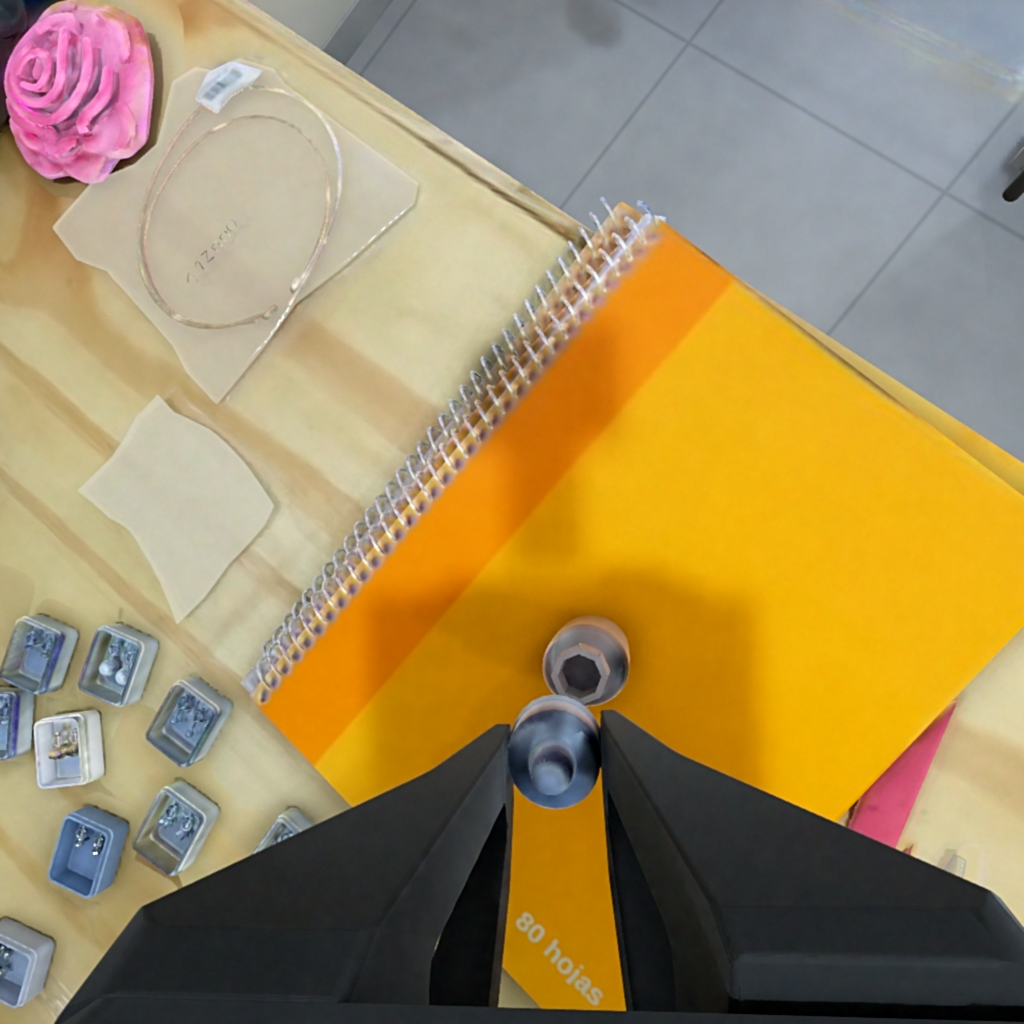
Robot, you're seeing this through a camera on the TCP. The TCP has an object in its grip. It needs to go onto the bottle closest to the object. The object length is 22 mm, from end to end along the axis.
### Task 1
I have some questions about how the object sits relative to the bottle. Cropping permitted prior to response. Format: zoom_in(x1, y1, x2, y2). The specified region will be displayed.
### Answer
zoom_in(450, 610, 660, 820)
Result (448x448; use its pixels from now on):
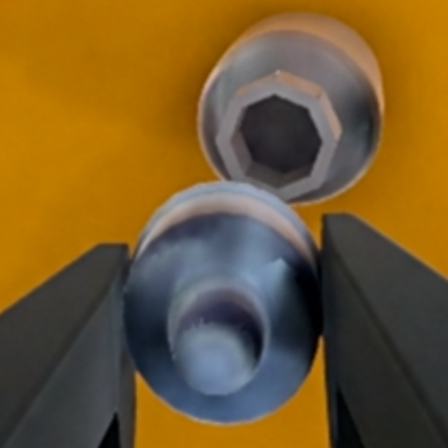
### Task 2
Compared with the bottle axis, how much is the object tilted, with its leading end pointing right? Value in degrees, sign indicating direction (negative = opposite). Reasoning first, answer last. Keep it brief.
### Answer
Leading end at [228, 283]
20 mm back along its center line: [219, 345]
If it were straight, that would be at [191, 360]
The difference has a component of 28.0 px right
At about 14.02 px/mm, that's 28.0 / 14.02 = 2.0 mm
Its back end leans asin(2.0 / 20) = 6° that way, so its leading end points left
=> -6
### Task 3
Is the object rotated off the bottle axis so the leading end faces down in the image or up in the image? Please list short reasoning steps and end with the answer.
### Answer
Leading end at [228, 283]
20 mm back along its center line: [219, 345]
If it were straight, that would be at [191, 360]
The difference has a component of 16.2 px up in the image
At about 14.53 px/mm, that's 16.2 / 14.53 = 1.1 mm
Its back end leans asin(1.1 / 20) = 3° that way, so its leading end points down in the image
=> down
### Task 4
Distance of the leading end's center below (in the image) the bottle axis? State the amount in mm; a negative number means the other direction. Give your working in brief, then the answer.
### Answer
Leading end at [228, 283], bottle at [275, 141]
Gap along the axis ≈ 29.2 mm
Pushed straight on, it lands at [265, 207]
Its miss has a component of 66.9 px down in the image
Scale that way ≈ 9.62 px/mm
Offset = 66.9 / 9.62 = 7.0 mm
=> +7.0
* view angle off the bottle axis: 11 deg
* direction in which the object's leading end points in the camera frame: [0.10, 0.13, 0.99]
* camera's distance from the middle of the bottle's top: 15.1 cm
